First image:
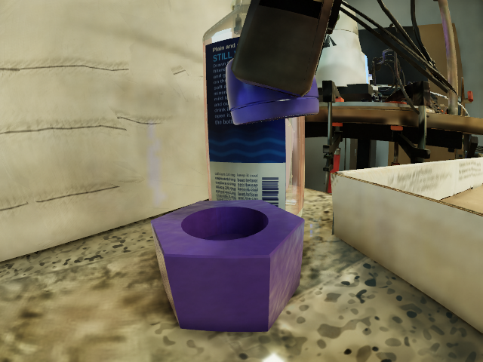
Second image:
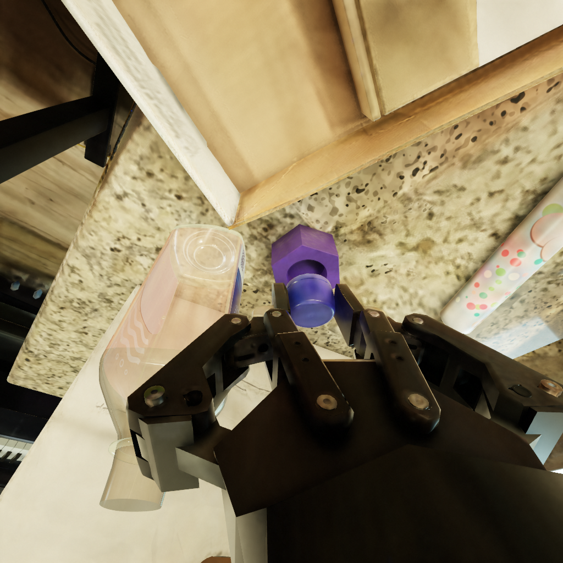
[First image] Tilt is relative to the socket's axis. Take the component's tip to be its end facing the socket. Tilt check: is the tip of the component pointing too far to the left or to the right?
right

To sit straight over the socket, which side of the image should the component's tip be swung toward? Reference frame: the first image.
Left

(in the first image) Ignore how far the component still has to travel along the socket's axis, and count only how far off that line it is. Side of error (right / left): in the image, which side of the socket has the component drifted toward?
Right

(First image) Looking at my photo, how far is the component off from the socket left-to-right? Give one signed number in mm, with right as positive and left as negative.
+19.6 mm
